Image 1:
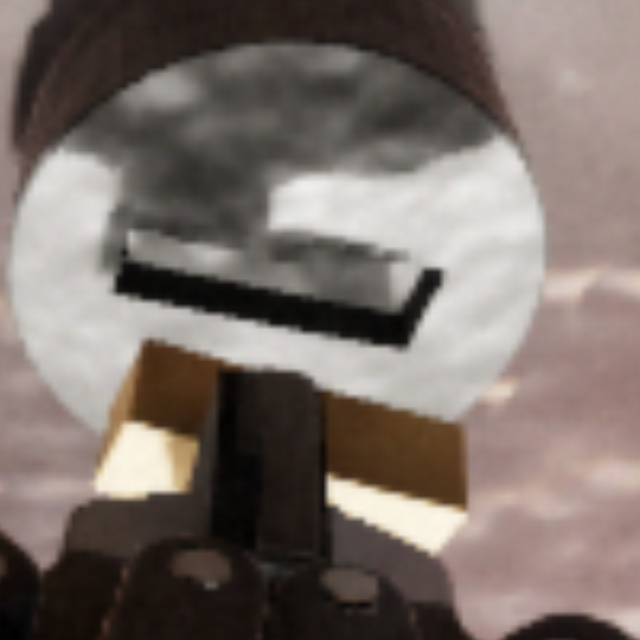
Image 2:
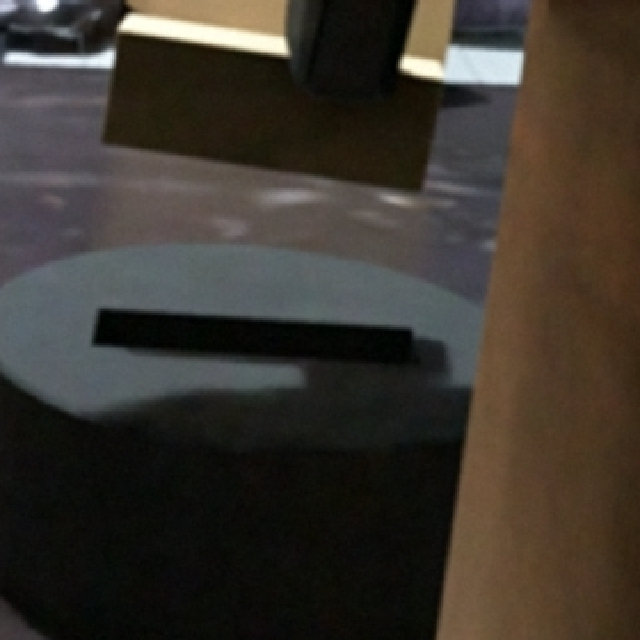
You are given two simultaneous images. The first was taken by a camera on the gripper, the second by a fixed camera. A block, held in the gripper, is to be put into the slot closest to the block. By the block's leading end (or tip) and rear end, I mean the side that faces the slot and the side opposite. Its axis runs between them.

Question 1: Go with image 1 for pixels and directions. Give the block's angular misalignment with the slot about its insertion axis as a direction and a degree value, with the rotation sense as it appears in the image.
clockwise 3 deg
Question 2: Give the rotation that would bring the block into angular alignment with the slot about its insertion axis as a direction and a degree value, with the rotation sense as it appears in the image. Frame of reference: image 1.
anticlockwise 3 deg
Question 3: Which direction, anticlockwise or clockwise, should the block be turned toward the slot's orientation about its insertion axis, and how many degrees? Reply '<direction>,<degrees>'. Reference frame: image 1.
anticlockwise,3
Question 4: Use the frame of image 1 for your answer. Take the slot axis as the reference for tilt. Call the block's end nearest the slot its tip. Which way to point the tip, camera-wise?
Away from the camera.
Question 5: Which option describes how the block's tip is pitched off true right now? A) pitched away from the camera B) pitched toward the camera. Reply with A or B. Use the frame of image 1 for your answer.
B
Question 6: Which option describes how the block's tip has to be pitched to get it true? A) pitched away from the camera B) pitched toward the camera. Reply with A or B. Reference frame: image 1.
A
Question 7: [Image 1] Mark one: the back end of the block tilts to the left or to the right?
left
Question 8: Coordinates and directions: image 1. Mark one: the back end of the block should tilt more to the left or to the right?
right
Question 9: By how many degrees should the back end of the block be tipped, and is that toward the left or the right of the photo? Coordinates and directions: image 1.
6°, toward the right.
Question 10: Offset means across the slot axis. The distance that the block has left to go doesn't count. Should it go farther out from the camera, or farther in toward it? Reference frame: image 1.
Farther in toward the camera, 3.7 mm.
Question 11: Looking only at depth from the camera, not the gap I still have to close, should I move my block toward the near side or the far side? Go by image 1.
Toward the near side.
